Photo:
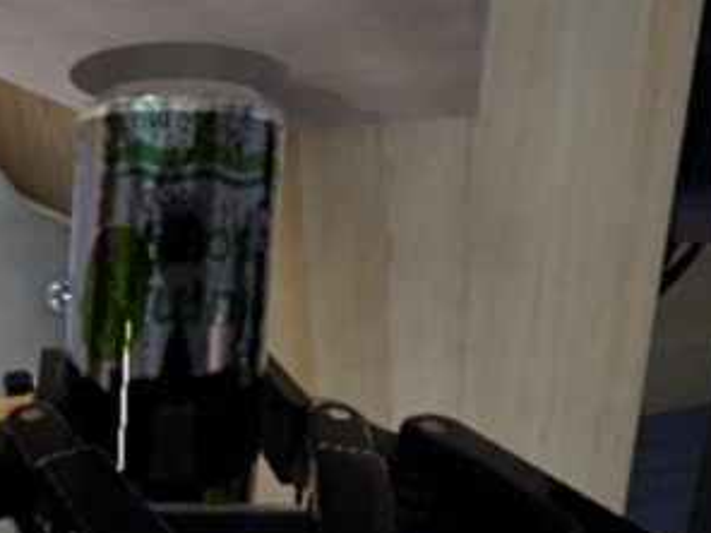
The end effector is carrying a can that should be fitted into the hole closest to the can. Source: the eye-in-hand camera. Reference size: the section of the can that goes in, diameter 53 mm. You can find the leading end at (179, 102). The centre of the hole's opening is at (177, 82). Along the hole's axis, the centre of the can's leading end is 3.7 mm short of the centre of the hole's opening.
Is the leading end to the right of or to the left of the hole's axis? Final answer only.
Right
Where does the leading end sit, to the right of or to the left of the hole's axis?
Right
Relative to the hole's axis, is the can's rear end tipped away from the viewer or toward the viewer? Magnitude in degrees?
1° away
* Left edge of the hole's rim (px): (70, 80)
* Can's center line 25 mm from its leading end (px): (173, 199)
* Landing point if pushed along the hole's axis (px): (180, 87)
